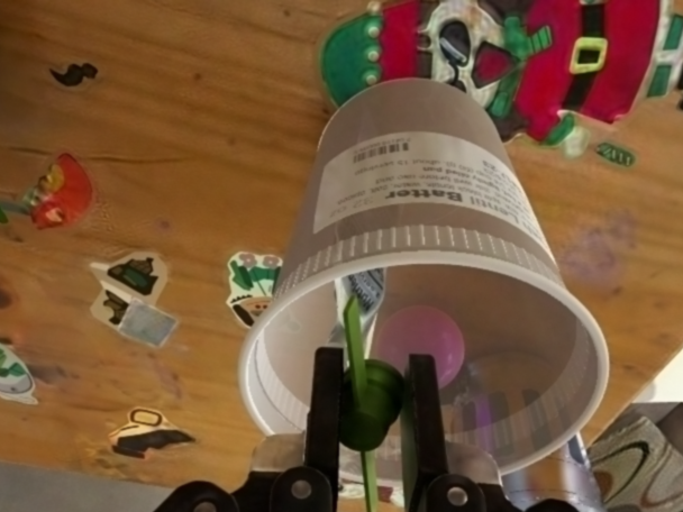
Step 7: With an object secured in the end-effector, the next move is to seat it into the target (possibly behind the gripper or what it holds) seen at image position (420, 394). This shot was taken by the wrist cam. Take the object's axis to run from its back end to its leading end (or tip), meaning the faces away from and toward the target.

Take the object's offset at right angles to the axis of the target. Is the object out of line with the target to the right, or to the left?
left
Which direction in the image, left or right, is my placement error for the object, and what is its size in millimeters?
Left, 13.7 mm
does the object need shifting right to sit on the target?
yes
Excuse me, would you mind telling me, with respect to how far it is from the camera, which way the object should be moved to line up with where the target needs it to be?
Farther from the camera
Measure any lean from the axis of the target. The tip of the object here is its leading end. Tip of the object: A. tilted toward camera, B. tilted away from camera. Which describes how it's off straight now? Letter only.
B
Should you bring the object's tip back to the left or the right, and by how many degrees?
The left, 9.2°
